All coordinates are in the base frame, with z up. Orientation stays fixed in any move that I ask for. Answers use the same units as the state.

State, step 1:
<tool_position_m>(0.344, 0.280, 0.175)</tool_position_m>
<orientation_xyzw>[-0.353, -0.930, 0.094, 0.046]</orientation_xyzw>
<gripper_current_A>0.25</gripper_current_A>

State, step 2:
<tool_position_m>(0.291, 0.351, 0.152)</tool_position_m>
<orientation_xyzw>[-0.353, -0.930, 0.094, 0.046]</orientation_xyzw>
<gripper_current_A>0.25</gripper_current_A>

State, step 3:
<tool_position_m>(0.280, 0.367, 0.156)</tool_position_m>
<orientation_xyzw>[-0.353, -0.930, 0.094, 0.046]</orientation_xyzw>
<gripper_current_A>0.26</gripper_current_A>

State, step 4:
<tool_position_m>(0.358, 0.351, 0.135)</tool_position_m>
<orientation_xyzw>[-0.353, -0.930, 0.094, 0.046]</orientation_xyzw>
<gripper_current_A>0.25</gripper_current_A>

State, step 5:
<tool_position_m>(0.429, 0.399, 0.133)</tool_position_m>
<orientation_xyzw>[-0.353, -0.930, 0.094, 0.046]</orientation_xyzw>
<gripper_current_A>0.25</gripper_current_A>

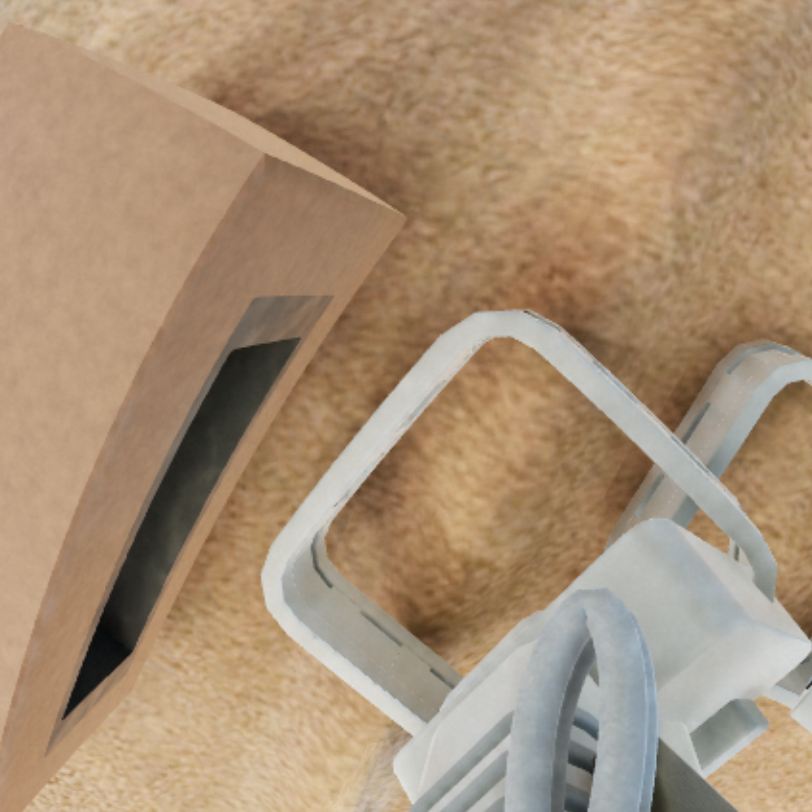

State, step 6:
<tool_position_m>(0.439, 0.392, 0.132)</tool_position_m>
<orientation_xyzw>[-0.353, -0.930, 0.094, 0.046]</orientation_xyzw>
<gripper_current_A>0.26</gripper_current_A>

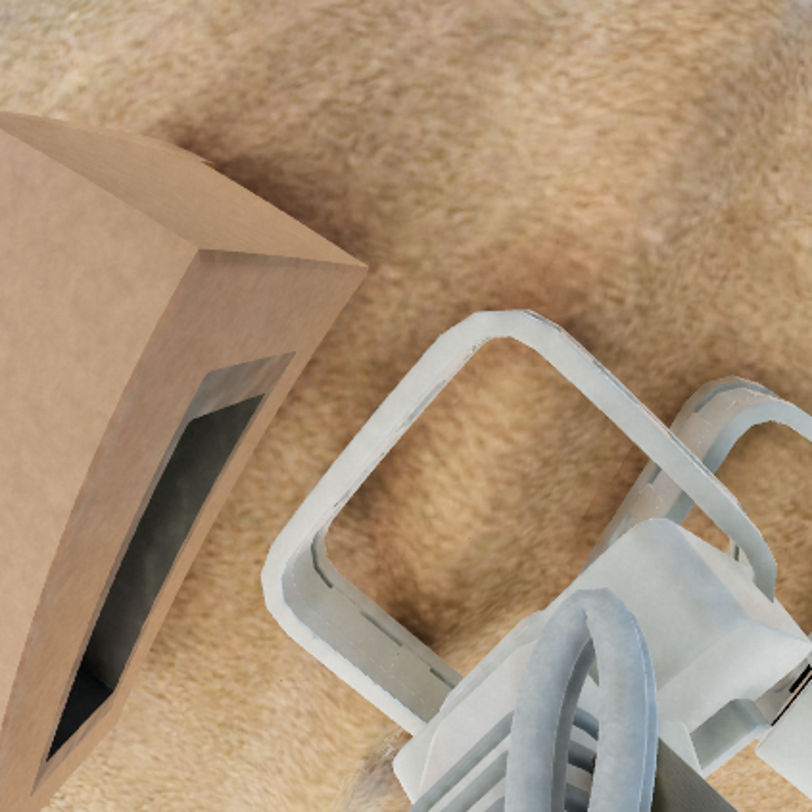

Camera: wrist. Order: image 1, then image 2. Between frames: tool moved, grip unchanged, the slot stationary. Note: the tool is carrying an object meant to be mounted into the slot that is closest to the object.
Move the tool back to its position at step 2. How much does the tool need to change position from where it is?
(-0.148, -0.041, 0.020)
